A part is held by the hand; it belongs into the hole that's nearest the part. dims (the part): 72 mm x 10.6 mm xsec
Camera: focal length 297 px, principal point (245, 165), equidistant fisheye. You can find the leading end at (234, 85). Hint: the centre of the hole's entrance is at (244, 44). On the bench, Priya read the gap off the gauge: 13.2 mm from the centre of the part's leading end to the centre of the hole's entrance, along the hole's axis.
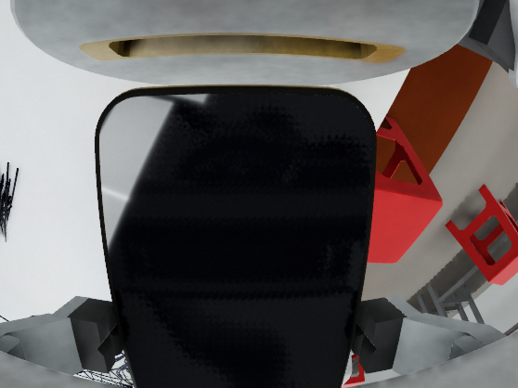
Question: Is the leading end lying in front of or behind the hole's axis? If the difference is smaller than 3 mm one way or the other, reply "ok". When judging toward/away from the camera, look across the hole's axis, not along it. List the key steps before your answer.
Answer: Leading end at (234, 85), hole at (244, 44)
Gap along the axis ≈ 13.2 mm
Pushed straight in, it lands at (235, 36)
Its miss has a component of 7.9 px toward the viewer
Scale that way ≈ 1.35 px/mm
Offset = 7.9 / 1.35 = 5.9 mm
=> in front
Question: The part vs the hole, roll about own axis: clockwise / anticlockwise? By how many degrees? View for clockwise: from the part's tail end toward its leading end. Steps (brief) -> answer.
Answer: Across its leading end, its midline runs from (123, 89) to (347, 89)
Matched to the hole, that would run from (123, 89) to (346, 89)
So it's rolled about 1° anticlockwise
=> anticlockwise, 1°
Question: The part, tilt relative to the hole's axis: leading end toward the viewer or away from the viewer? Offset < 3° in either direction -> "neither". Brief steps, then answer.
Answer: Leading end at (234, 85)
50 mm back along its center line: (235, 276)
If it were straight, that would be at (235, 282)
The difference has a component of 4.9 px away from the viewer
At about 1.52 px/mm, that's 4.9 / 1.52 = 3.2 mm
Its tail end leans asin(3.2 / 50) = 4° that way, so its leading end points toward the viewer
=> toward
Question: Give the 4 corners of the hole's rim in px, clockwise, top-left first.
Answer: (103, 42), (382, 46), (362, 60), (121, 57)
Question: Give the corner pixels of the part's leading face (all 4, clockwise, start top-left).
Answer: (116, 87), (353, 86), (341, 91), (130, 92)
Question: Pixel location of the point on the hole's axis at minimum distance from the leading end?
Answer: (244, 90)
